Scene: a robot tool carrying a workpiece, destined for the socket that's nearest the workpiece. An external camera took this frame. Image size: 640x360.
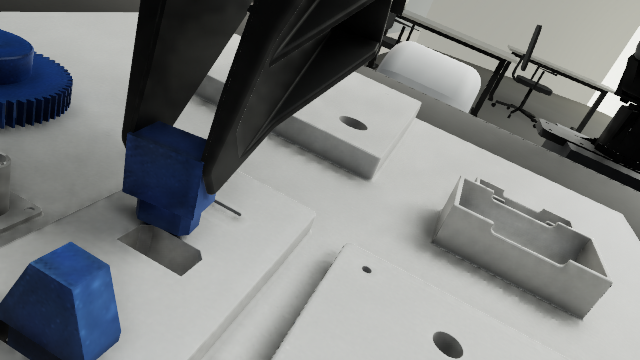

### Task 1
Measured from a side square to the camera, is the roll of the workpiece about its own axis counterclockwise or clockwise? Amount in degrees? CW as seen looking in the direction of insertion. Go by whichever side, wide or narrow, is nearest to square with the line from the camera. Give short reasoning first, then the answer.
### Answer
Across its bottom, its midline runs from x=139, y=209 to x=192, y=232
Square to the camera, that would run from x=134, y=217 to x=195, y=224
So it's rolled about 27° clockwise
Answer: 27 degrees clockwise

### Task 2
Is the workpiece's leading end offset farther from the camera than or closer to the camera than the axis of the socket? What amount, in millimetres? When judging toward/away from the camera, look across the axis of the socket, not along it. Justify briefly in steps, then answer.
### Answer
Bottom at x=165, y=220, socket at x=163, y=246
Gap along the axis ≈ 1.6 mm
Pushed straight in, it lands at x=164, y=225
Its miss has a component of 21.5 px farther from the camera
Scale that way ≈ 2.31 px/mm
Offset = 21.5 / 2.31 = 9.3 mm
Answer: 9.3 mm farther

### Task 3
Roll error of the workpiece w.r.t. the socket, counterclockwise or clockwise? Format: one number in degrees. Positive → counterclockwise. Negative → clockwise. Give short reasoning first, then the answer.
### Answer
Across its bottom, its midline runs from x=139, y=209 to x=192, y=232
Matched to the socket, that would run from x=141, y=208 to x=190, y=233
So it's rolled about 5° counterclockwise
Answer: 5

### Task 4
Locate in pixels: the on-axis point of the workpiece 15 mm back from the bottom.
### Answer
x=172, y=175

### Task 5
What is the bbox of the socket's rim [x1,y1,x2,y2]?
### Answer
[118, 224, 201, 274]

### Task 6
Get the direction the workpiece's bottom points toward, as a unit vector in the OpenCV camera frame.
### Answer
[-0.28, 0.84, 0.47]

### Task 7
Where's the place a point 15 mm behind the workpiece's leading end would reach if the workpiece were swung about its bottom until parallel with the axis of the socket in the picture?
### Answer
x=176, y=176
